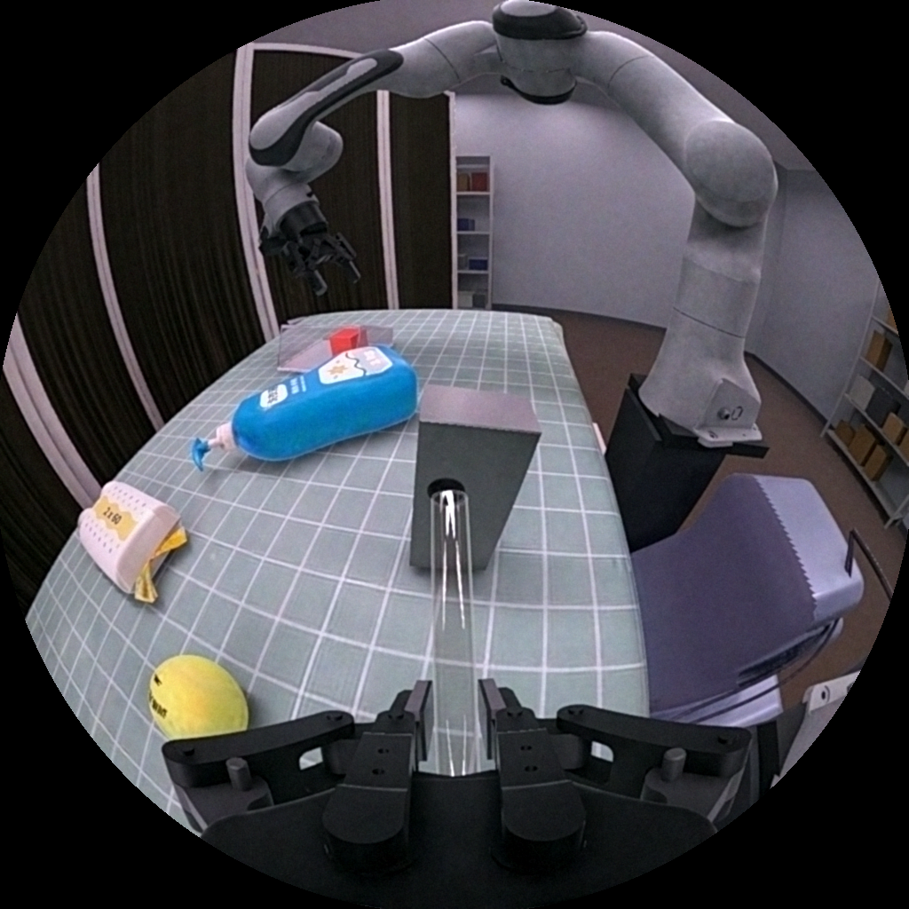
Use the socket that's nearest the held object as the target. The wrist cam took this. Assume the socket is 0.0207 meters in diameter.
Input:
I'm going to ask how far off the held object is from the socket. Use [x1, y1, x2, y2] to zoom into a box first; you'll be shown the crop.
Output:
[370, 420, 550, 600]
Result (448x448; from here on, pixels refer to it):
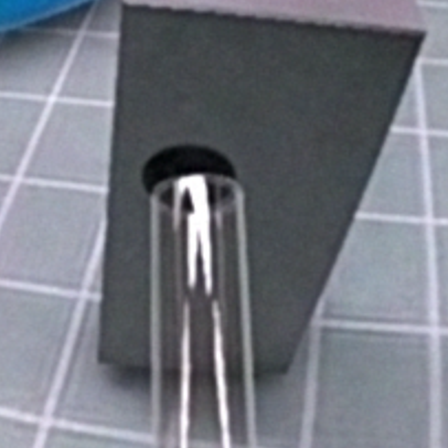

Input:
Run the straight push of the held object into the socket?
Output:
Not yet. Swing the held object's rear end 16° toward the camera, pivoting on its leading end. Shift the held object 1.9 mm left. Then push it straight in.

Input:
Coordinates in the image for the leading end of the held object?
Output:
[197, 194]

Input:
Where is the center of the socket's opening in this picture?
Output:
[188, 178]

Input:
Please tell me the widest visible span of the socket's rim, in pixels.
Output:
95 px

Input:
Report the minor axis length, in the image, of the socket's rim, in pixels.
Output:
65 px

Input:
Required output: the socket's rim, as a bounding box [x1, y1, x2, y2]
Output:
[140, 144, 235, 209]

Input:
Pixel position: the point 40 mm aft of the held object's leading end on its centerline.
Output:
[202, 379]

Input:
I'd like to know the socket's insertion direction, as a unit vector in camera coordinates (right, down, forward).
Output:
[-0.01, -0.65, 0.76]

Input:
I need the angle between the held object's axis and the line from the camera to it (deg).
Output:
64°

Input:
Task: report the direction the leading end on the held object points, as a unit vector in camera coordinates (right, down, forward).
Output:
[-0.03, -0.83, 0.56]

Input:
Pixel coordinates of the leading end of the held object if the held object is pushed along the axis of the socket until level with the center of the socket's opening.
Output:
[197, 178]

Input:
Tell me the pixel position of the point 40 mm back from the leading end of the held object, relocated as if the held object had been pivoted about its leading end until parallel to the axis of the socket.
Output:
[198, 358]
